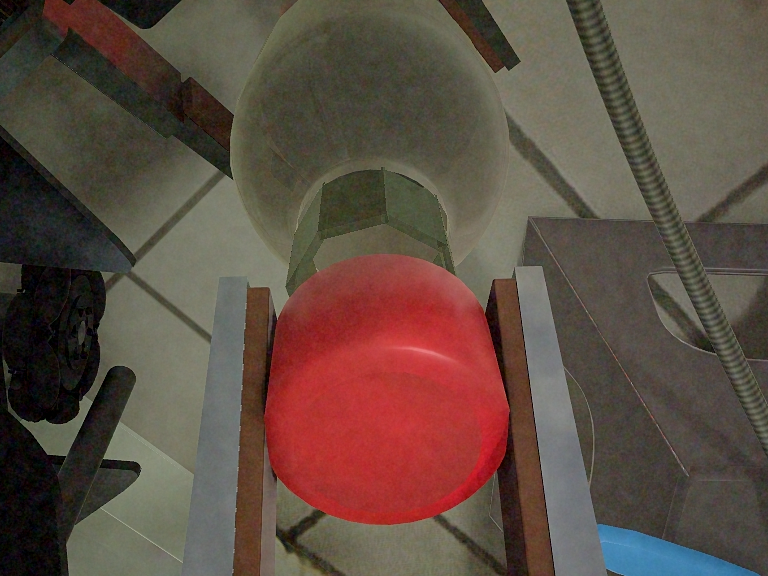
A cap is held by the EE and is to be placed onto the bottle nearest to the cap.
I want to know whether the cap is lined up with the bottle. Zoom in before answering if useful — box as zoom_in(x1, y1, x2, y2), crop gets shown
zoom_in(230, 100, 610, 480)
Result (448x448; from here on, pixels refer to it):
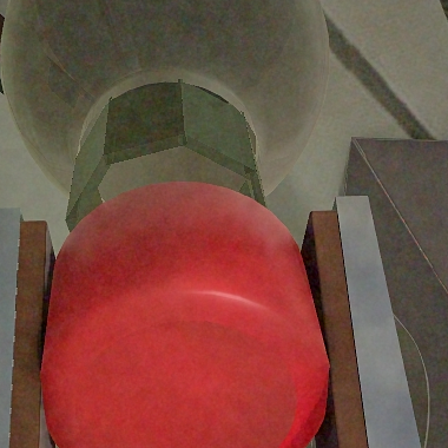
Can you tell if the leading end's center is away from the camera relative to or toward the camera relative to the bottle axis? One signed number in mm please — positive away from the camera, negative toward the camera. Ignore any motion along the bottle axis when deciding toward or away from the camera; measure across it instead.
+6
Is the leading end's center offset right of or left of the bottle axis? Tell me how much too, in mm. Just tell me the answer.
right, 1 mm
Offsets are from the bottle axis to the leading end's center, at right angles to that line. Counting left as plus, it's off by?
-1 mm
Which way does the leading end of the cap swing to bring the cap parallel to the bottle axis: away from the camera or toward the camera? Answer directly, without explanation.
away
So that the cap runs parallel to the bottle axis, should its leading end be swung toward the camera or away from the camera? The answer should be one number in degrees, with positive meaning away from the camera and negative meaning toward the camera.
+4
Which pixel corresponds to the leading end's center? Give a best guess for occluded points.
[178, 282]
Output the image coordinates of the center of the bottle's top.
[171, 231]
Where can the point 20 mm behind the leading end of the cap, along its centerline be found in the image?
[185, 389]
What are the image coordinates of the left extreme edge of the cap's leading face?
[56, 287]
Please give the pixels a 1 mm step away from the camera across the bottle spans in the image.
7.1
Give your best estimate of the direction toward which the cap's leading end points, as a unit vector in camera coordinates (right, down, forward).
[-0.04, -0.53, 0.85]
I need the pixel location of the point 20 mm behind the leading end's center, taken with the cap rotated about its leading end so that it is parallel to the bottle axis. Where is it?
[181, 380]
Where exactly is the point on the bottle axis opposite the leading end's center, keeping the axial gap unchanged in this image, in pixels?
[171, 238]
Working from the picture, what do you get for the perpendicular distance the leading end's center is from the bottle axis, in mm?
6 mm
